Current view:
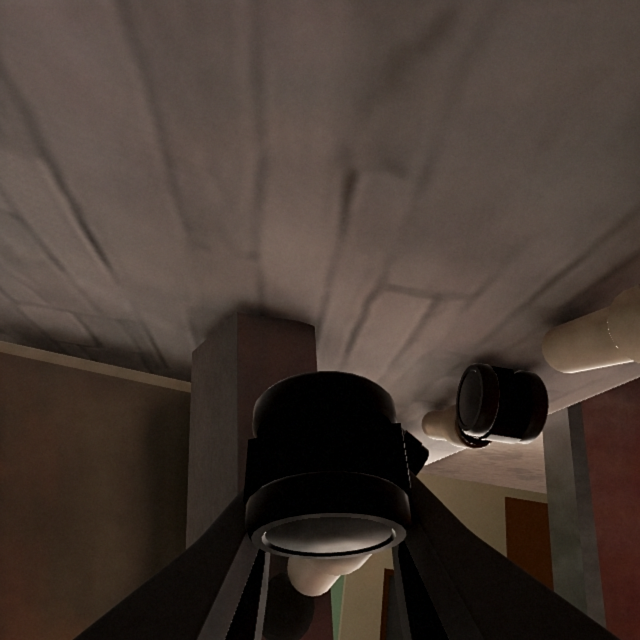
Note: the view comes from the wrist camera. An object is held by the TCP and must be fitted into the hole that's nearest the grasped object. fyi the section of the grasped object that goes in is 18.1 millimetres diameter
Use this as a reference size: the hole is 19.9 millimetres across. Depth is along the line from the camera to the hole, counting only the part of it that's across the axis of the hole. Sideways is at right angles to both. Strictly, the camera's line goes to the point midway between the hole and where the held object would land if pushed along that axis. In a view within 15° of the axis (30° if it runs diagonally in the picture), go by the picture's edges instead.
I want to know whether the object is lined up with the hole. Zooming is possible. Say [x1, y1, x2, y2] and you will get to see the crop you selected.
[170, 290, 520, 640]
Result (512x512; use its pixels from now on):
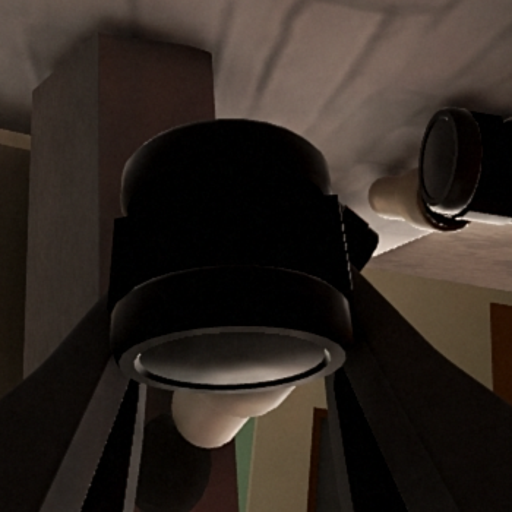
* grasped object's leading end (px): (207, 407)
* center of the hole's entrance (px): (170, 465)
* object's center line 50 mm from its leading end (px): (255, 330)
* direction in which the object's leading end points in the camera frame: [-0.17, 0.64, 0.75]
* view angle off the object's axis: 16°
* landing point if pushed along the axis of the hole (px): (198, 405)
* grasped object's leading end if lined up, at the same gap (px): (179, 468)

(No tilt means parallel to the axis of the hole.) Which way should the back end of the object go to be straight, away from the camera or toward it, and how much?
Away from the camera, 25 degrees.

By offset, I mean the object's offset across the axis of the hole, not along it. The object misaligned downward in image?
No

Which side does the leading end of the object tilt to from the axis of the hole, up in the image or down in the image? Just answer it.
down

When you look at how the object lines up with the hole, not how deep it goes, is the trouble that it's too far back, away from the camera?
Yes

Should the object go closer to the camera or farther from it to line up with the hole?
Closer
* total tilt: 27°
